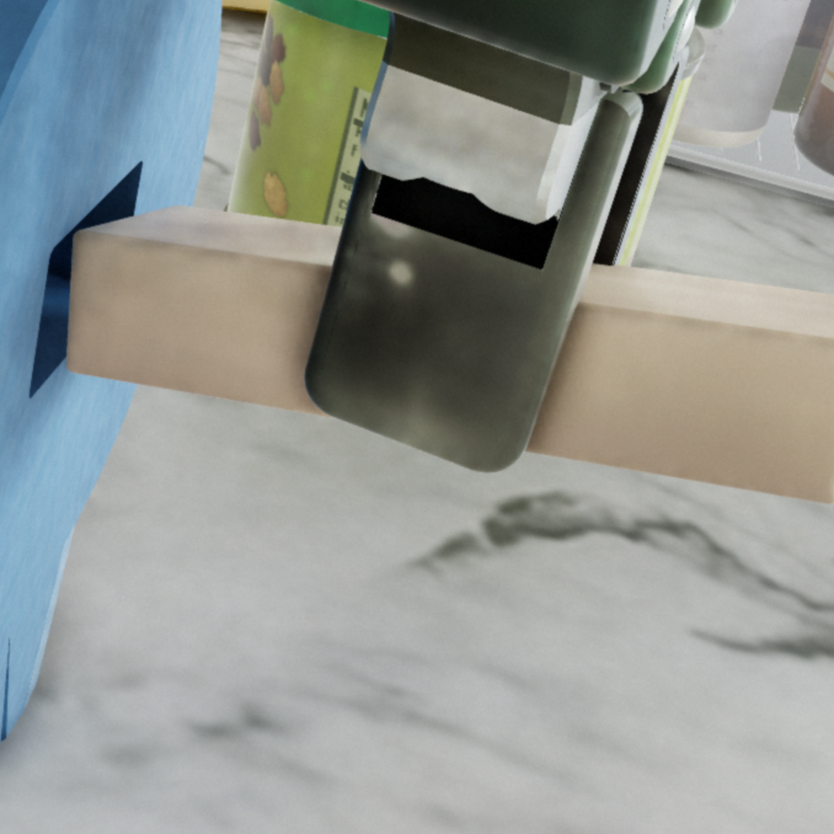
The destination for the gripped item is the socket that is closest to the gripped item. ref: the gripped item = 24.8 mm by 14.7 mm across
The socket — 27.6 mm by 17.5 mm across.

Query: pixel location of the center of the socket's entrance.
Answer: [88, 274]
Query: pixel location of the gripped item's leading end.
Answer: [121, 283]
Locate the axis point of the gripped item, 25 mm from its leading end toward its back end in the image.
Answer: [342, 317]
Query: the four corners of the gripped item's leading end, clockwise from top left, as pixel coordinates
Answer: [70, 229], [174, 203], [165, 329], [62, 373]
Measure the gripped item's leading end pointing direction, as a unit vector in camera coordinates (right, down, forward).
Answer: [-0.94, -0.14, 0.31]
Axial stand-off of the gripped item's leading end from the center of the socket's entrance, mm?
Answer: 4 mm
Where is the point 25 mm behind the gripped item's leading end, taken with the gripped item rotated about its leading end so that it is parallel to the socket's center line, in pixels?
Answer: [344, 351]
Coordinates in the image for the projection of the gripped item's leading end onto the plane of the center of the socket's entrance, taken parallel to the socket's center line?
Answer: [88, 273]
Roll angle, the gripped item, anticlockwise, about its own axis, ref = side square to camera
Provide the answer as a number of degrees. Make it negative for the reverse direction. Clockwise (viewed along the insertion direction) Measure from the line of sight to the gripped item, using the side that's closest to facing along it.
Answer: 13
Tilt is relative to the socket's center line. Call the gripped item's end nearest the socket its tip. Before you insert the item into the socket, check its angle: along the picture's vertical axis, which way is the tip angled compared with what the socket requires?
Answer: Down
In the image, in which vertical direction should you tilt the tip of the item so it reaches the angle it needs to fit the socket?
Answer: Up
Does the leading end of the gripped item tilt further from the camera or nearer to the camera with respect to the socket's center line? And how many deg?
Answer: further, 12 degrees
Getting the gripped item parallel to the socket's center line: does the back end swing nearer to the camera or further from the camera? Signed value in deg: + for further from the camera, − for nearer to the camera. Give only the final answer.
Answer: 12
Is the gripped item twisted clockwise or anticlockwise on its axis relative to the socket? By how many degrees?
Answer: clockwise, 13 degrees
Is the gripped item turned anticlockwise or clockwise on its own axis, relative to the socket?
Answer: clockwise
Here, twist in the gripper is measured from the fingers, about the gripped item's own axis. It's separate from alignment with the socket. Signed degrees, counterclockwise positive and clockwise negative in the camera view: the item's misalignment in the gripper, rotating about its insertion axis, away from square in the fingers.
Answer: -7°
